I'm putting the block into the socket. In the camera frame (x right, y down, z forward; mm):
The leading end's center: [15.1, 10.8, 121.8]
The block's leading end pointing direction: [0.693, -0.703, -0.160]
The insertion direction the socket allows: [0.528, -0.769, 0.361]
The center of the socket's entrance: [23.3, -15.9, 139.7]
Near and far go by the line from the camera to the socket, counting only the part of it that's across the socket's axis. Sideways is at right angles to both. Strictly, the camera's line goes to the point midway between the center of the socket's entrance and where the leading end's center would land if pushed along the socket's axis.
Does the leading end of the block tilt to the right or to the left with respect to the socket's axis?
Right

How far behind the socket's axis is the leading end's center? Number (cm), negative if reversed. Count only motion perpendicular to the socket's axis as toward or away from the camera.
-0.6

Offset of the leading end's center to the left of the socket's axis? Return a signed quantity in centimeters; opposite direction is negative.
-0.9

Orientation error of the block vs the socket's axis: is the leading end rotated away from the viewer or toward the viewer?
Toward
